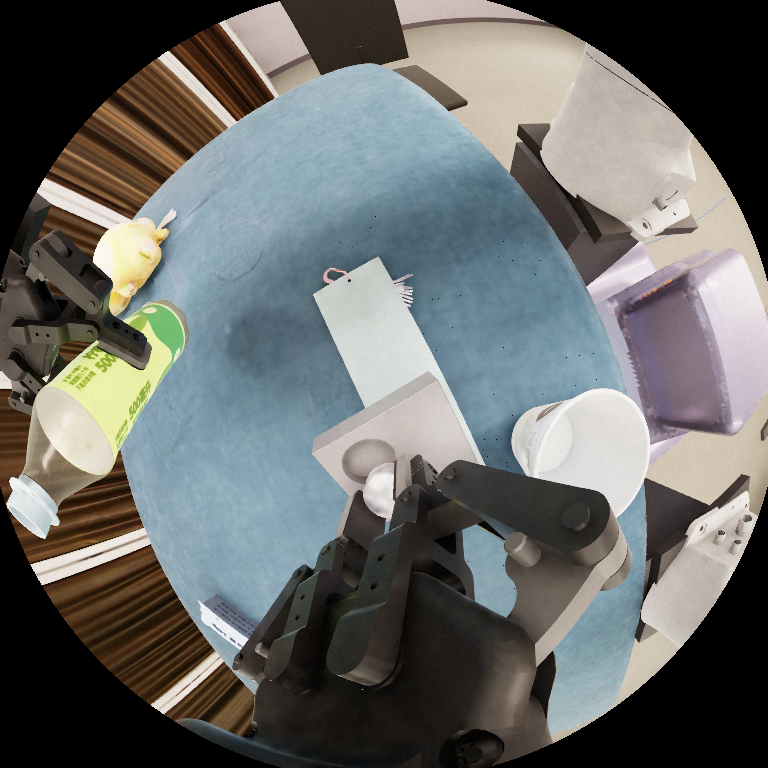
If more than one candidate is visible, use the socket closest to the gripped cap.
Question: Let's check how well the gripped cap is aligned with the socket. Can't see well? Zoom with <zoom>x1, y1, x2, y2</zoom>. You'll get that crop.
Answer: <zoom>290, 350, 460, 520</zoom>
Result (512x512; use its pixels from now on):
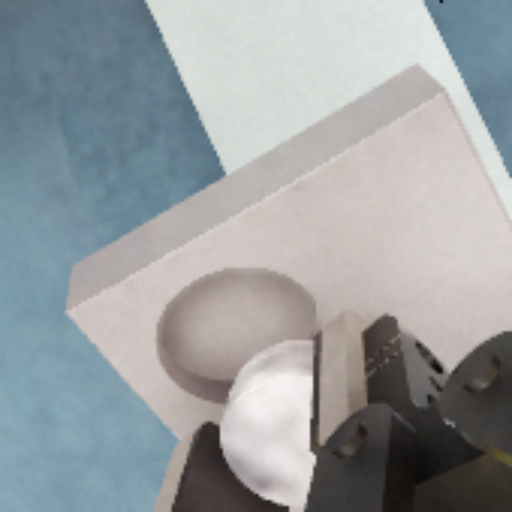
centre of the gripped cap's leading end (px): [308, 410]
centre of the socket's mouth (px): [240, 339]
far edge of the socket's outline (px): [256, 401]
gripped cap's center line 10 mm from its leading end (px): [301, 437]
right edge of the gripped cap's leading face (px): [385, 399]
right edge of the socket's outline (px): [323, 320]
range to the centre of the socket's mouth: 14.9 cm
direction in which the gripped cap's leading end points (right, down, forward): [0.14, -0.11, 0.98]
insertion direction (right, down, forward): [-0.15, -0.32, 0.93]
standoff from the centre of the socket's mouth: 10.1 mm
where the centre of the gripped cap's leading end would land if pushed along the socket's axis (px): [298, 376]
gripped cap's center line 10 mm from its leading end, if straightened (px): [318, 448]
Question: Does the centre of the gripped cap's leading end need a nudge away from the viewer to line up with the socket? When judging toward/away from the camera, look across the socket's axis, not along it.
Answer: no
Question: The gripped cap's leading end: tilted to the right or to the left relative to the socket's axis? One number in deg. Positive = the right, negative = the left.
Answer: 14
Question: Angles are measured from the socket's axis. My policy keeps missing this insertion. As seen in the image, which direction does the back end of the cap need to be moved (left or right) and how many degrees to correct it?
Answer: Right, 14 degrees
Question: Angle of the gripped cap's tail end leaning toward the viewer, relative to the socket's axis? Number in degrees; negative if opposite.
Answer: 16
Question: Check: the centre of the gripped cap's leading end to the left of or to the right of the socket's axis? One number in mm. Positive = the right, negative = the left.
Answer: 8.7
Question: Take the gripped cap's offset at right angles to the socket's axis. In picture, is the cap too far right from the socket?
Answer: Yes
